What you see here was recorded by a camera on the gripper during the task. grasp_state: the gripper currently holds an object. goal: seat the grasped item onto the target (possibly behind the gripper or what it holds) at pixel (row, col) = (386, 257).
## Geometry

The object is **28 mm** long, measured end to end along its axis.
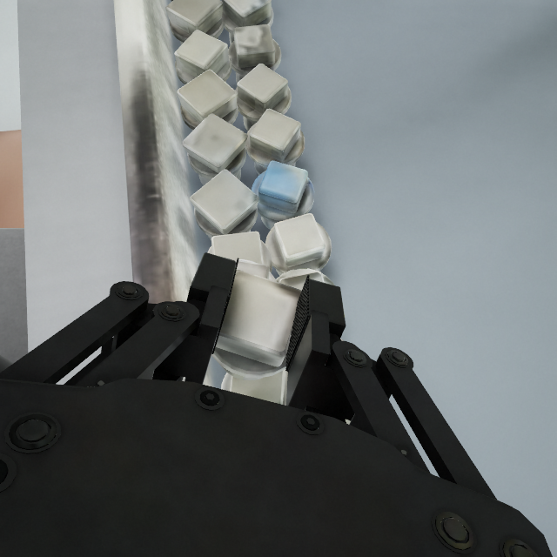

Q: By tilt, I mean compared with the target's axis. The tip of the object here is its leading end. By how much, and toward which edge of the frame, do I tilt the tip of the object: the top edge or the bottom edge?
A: 5° toward the top edge
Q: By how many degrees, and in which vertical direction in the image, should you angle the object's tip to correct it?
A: 5° up
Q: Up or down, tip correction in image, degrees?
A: Up 5°
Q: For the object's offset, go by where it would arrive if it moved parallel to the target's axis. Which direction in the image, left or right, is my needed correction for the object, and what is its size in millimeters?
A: Right, 2 mm
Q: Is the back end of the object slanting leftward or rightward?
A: It slants rightward.
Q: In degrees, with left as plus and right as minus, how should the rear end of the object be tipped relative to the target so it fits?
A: +7°
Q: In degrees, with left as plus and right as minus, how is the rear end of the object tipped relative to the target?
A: -7°
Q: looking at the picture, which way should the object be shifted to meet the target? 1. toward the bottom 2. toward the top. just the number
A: 1
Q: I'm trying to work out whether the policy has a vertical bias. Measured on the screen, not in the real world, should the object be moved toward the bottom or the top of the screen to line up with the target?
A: Bottom
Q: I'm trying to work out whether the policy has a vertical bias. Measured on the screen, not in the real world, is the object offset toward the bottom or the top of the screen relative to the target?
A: Top
